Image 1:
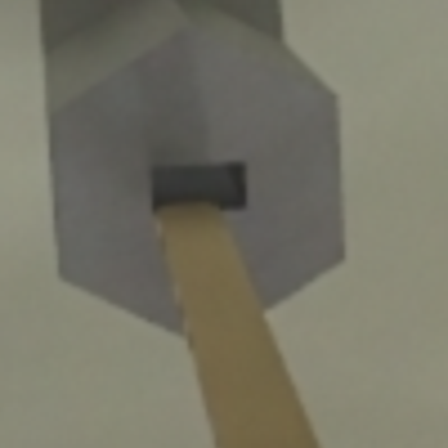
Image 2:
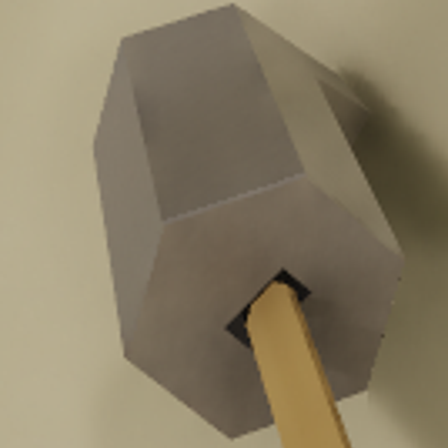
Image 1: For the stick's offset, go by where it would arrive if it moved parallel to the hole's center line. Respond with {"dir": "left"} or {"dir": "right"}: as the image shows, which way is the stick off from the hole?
{"dir": "left"}
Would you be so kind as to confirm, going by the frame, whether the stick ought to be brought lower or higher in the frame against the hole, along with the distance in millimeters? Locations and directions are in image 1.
Higher, 2 mm
